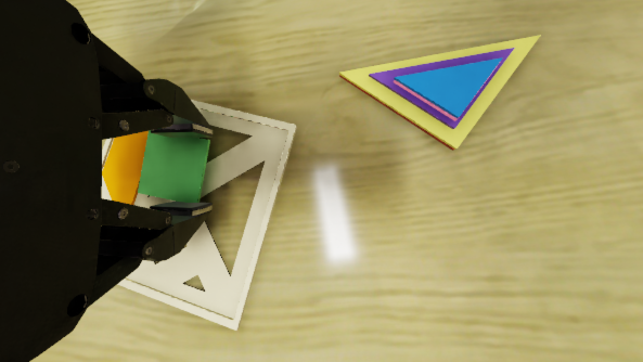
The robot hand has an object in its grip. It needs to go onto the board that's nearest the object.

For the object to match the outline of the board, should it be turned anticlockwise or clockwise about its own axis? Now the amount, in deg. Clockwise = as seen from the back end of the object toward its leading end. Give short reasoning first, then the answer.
Across its leading end, its midline runs from (169, 198) to (180, 134)
Matched to the board, that would run from (166, 198) to (182, 135)
So it's rolled about 5° anticlockwise
So: clockwise, 5°
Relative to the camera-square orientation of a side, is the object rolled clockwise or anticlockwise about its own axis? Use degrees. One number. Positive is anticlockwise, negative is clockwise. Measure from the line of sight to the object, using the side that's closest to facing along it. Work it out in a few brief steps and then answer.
Across its leading end, its midline runs from (169, 198) to (180, 134)
Square to the camera, that would run from (173, 199) to (176, 134)
So it's rolled about 8° clockwise
So: -8
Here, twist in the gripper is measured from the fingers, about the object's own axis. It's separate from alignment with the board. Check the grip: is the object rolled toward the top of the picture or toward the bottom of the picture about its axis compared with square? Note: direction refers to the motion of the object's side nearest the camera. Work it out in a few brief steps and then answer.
Across its leading end, its midline runs from (169, 198) to (180, 134)
Square in the fingers, that would run from (174, 199) to (175, 134)
So it's rolled about 10° toward the bottom of the picture
So: down
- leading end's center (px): (174, 166)
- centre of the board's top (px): (177, 195)
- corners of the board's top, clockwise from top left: (130, 91), (289, 131), (234, 319), (70, 257)
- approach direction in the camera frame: [0.12, 0.12, 0.99]
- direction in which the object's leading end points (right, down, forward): [0.12, 0.02, 0.99]
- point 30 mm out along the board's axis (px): (141, 195)
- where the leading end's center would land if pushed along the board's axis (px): (180, 167)
